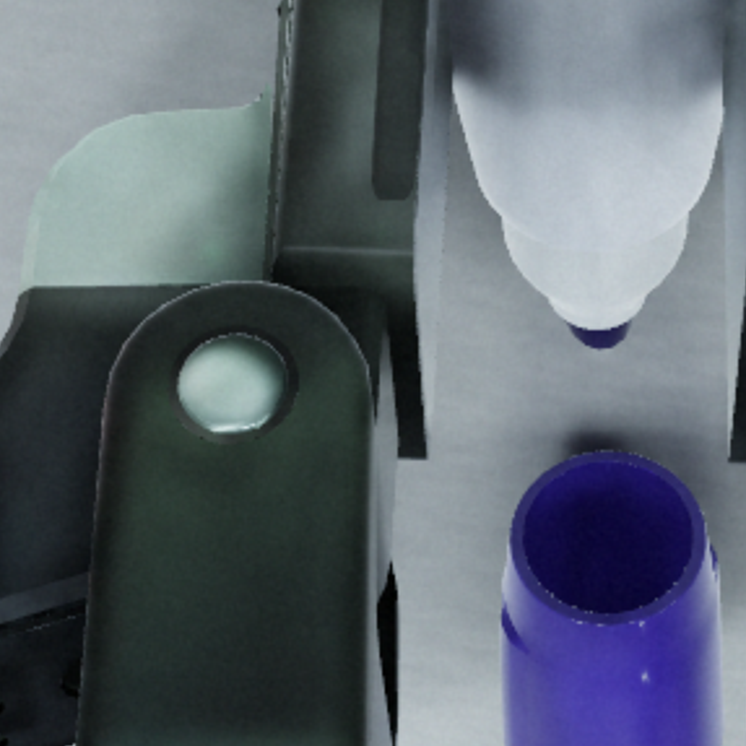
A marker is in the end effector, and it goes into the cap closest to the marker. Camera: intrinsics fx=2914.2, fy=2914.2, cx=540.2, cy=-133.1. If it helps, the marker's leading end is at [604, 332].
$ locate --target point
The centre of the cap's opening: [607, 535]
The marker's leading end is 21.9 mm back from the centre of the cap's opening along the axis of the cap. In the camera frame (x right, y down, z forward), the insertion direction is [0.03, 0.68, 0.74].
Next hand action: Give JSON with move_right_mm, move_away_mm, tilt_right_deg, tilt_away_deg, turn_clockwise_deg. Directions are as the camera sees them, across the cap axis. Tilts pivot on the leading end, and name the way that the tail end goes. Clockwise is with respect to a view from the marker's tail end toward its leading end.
{"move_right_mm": -0.2, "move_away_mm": -3.2, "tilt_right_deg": 0, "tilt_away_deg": 4, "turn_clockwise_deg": 0}
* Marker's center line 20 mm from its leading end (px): [600, 177]
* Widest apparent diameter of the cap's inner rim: 170 px
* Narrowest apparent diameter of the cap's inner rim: 151 px
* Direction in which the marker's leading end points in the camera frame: [0.03, 0.62, 0.79]
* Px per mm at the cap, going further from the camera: 12.1
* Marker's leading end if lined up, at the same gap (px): [602, 372]
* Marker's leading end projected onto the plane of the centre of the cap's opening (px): [609, 497]
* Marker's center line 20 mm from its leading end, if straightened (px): [598, 157]
